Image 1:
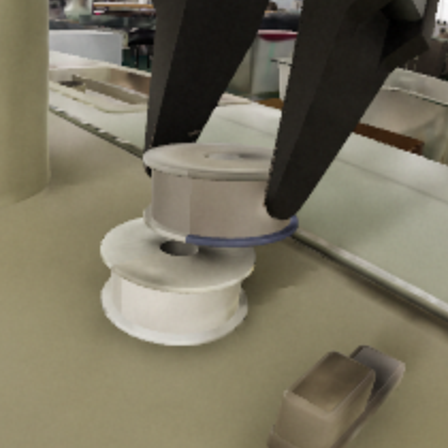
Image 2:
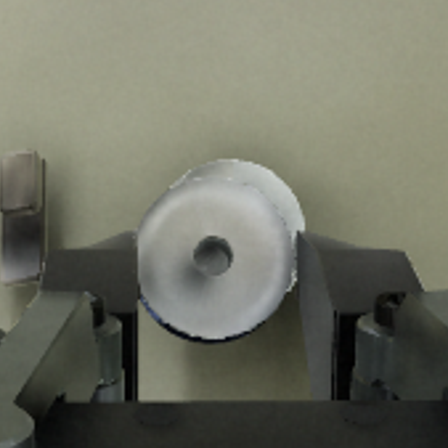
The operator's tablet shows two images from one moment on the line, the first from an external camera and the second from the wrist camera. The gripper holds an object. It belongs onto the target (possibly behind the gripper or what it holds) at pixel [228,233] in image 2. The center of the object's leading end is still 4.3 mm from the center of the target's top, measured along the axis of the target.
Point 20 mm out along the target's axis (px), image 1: (188, 127)
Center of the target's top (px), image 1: (179, 246)
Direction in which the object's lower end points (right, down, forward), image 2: [-0.02, 0.22, 0.98]
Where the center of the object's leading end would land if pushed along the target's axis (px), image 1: (218, 242)
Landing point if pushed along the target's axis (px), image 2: (211, 270)
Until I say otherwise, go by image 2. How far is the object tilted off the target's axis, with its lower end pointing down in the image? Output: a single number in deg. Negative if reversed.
-2
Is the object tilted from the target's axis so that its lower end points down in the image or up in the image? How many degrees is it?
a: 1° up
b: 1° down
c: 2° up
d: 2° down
c
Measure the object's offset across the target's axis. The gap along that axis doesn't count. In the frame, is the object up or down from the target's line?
It's down from the line in the frame.
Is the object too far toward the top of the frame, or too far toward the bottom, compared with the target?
Too far toward the bottom
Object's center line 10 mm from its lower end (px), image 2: (213, 257)
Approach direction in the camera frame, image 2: [0.08, 0.25, 0.96]
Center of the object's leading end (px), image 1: (220, 219)
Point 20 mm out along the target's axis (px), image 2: (222, 208)
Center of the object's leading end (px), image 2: (210, 265)
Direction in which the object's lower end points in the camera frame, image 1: [-0.03, 0.95, 0.30]
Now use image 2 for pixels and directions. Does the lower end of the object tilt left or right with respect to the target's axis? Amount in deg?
6° left
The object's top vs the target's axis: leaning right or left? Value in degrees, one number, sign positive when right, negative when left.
+6
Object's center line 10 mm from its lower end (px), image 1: (223, 160)
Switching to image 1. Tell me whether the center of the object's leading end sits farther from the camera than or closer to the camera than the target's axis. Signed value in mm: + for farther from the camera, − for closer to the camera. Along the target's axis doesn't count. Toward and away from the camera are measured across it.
+3
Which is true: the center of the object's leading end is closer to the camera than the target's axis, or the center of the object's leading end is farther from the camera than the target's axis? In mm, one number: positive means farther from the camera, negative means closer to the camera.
+3
